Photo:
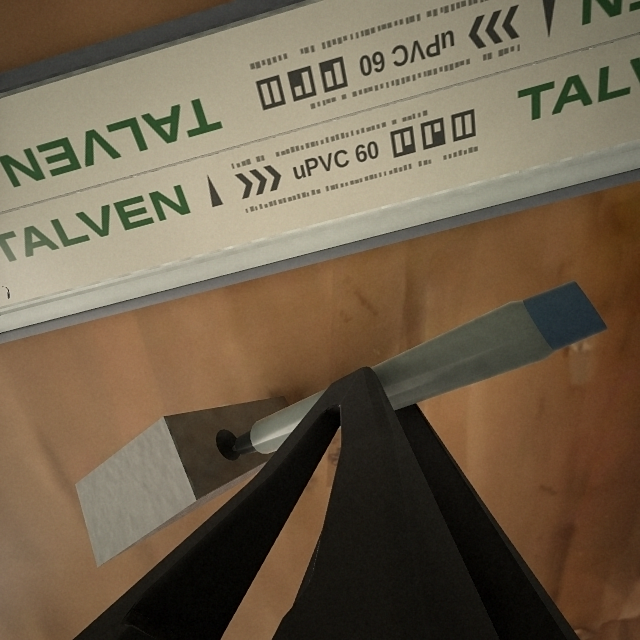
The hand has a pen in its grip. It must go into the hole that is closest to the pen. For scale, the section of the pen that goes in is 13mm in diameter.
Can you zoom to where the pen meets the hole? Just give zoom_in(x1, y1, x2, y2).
zoom_in(170, 380, 290, 500)
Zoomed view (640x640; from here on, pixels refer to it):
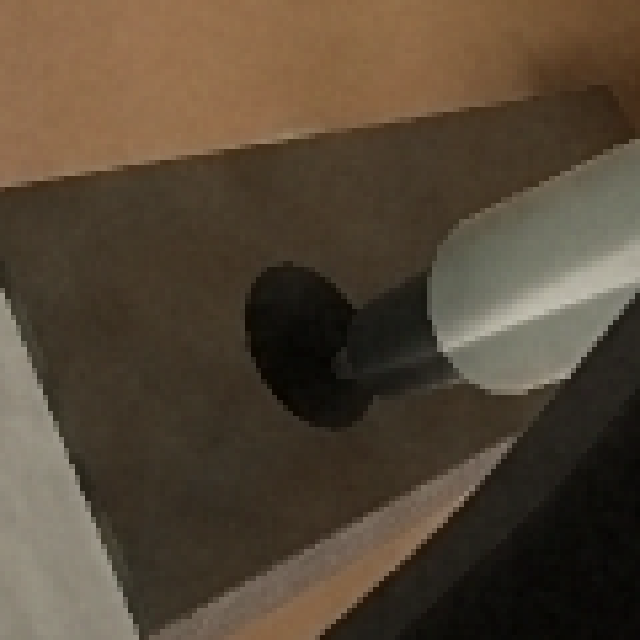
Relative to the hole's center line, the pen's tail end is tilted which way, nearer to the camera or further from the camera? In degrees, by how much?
24° nearer
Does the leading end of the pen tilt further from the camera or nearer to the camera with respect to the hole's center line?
Further
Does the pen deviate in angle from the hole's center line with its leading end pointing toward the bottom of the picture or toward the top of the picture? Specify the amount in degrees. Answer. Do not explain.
7° up
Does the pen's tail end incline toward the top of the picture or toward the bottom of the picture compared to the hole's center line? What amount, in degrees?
7° down
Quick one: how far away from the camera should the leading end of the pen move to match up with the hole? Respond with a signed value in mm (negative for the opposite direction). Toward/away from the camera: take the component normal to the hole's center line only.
0
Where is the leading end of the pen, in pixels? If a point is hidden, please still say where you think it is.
(339, 366)
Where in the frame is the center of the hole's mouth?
(312, 344)
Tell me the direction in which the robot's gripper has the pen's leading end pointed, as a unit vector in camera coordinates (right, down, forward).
[-0.68, 0.45, 0.58]
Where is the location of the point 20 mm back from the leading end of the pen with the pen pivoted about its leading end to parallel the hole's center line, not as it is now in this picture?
(520, 239)
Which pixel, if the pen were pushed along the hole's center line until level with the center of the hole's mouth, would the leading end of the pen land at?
(326, 375)
